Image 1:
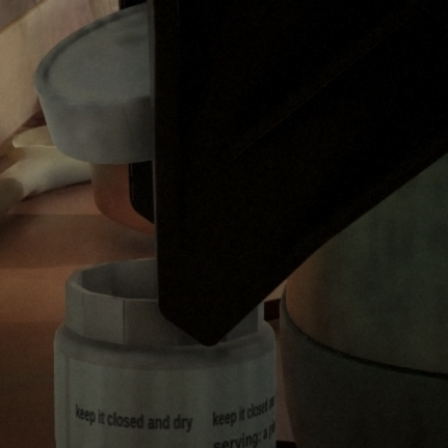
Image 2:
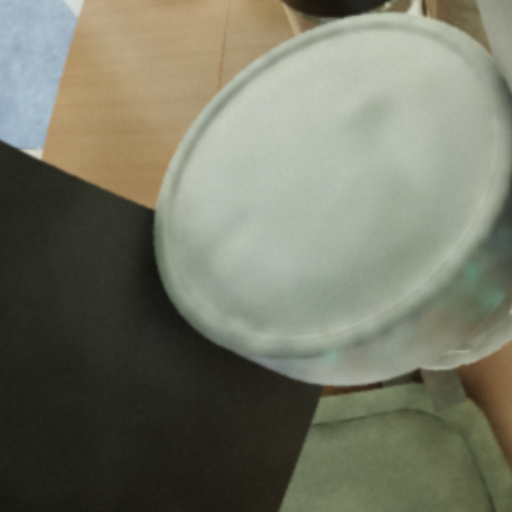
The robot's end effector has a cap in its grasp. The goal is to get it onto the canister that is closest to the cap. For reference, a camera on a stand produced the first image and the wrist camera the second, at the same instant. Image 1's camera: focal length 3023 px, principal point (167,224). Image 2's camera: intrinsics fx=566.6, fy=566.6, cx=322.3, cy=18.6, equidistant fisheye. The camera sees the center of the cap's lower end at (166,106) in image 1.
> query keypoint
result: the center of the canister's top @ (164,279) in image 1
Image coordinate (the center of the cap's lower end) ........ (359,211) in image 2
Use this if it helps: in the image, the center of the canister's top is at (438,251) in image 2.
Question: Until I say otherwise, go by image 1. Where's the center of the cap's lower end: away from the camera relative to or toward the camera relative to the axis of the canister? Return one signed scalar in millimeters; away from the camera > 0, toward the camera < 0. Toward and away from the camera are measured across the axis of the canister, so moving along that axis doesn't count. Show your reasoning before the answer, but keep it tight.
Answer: Image 1: leading end at (166,106), canister at (164,279)
Image 2: leading end at (359,211), canister at (438,251)
Let g be the gap along the axis, d the offset away from image 1's camera, and s the offset to the right in image 1
s ≈ 0.3 mm
In image 1 it looks 30.2 mm out along the axis: 0.97 g + 0.22 d = 30.2
In image 2 it looks -9.1 mm across the axis (right is positive): 0.98 d + 0.19 s = -9.1
Solving: g = 33.3 mm, d = -9.3 mm
=> -9.3

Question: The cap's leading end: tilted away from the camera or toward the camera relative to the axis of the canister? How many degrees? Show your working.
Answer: If it were straight, the cap would be seen about 80° from end-on
It's seen about 66° from end-on
Its tail end leans 80 - 66 = 14° toward the camera, so its leading end points away from the camera
=> 14° away

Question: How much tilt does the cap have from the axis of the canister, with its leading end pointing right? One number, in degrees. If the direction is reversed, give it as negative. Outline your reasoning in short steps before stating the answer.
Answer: Leading end at (166,106)
10 mm back along its center line: (150,56)
If it were straight, that would be at (165,50)
The difference has a component of 15.0 px left
At about 5.76 px/mm, that's 15.0 / 5.76 = 2.6 mm
Its tail end leans asin(2.6 / 10) = 15° that way, so its leading end points right
=> +15
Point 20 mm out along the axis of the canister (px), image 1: (164,170)
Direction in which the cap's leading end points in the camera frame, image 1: [0.26, 0.86, 0.44]
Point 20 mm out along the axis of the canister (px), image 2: (438,221)
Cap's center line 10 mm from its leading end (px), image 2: (319,167)
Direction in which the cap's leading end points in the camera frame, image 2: [0.46, 0.69, 0.56]
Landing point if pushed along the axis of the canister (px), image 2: (385,264)
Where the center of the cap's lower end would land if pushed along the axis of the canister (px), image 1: (166,290)
